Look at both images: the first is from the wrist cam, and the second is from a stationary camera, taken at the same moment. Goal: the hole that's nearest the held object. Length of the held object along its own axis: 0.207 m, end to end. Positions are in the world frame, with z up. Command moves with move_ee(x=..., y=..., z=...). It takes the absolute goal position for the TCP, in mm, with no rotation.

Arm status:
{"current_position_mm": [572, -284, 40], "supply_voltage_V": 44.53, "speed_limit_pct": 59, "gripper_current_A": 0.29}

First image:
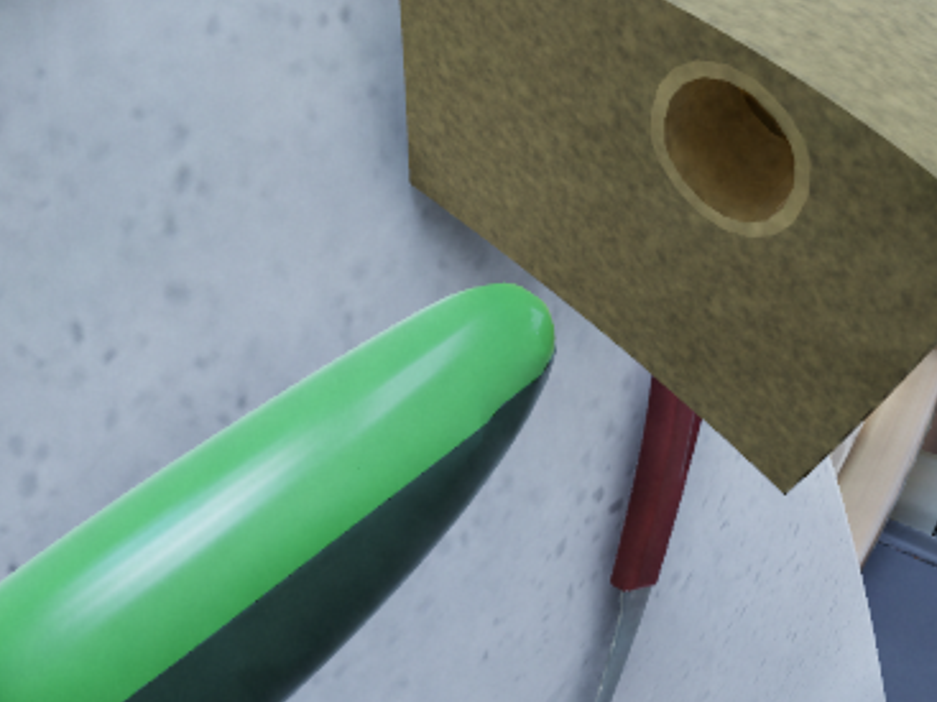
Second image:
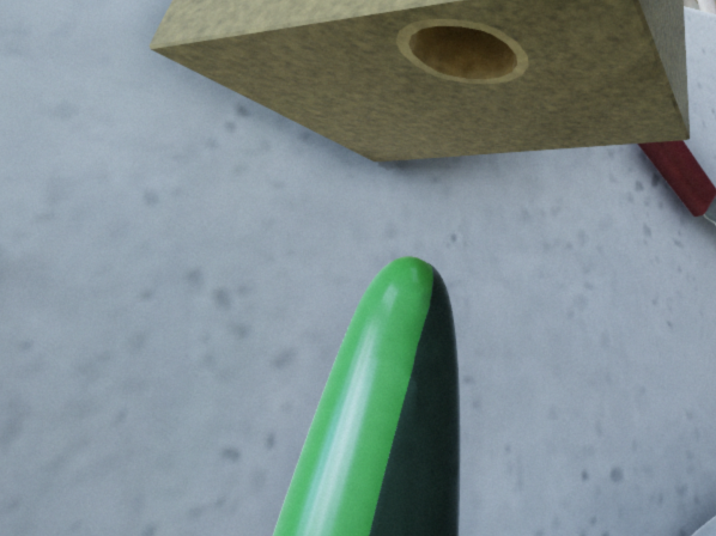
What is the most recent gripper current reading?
0.29 A
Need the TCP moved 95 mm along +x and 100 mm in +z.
move_ee(x=667, y=-284, z=140)
